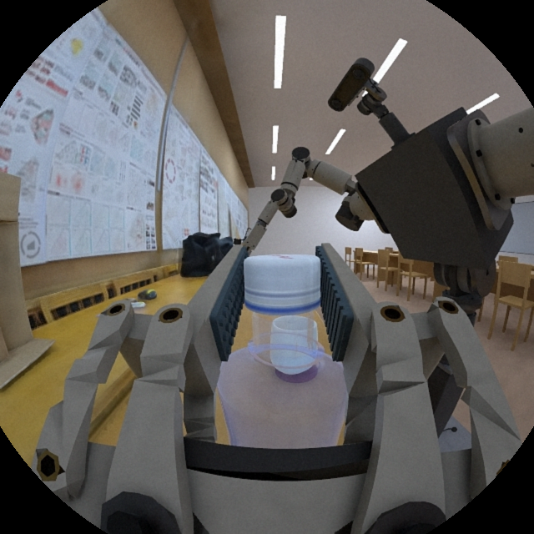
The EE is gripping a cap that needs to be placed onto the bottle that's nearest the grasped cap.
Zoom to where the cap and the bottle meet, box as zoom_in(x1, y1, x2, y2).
zoom_in(230, 240, 340, 350)
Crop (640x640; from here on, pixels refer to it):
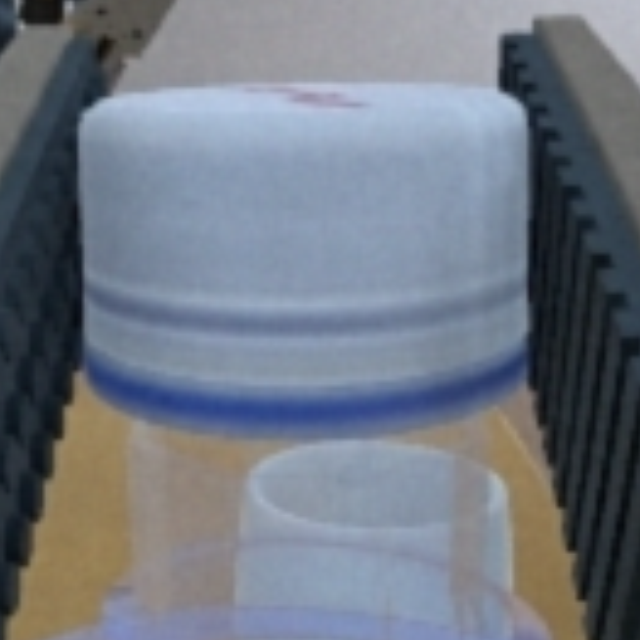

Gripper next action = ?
Move the cap 1.6 mm nearer to the camera. Then guide it straight on.

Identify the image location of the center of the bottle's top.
(306, 418)

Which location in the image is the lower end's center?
(307, 368)

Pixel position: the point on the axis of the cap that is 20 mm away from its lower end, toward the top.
(302, 106)

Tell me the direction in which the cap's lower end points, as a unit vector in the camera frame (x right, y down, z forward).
[0.03, 0.99, 0.12]

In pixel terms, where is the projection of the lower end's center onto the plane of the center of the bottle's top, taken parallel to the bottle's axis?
(307, 411)

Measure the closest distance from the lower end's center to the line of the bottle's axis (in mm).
1.6 mm

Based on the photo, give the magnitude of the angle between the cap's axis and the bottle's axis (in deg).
0.5 degrees
